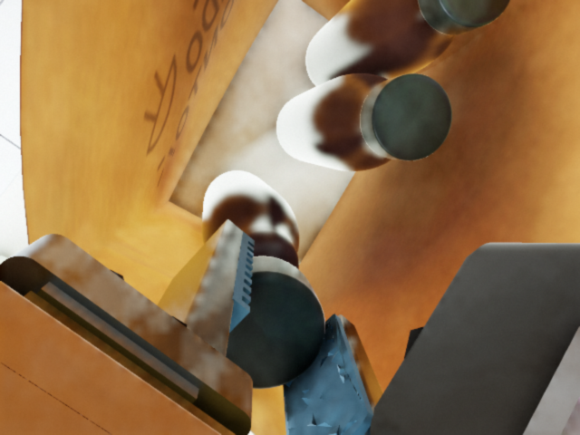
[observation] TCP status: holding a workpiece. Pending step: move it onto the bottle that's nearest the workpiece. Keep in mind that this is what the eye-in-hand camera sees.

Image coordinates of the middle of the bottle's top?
(267, 270)
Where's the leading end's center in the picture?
(260, 309)
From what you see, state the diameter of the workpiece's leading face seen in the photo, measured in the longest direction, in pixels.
113
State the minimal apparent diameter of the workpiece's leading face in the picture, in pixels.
104
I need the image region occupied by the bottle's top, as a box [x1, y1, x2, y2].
[238, 242, 295, 297]
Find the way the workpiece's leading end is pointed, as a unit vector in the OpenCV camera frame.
[-0.13, -0.20, 0.97]
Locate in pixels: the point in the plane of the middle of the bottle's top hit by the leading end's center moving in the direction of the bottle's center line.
(248, 269)
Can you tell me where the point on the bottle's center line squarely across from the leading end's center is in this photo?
(285, 310)
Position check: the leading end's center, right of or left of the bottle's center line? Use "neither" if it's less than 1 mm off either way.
Left
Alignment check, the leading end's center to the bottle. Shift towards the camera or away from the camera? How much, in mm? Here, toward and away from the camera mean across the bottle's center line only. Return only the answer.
3.2 mm away
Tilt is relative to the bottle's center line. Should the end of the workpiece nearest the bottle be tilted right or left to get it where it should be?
left
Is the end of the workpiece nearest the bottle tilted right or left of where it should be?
right
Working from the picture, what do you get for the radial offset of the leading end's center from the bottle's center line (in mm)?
7.1
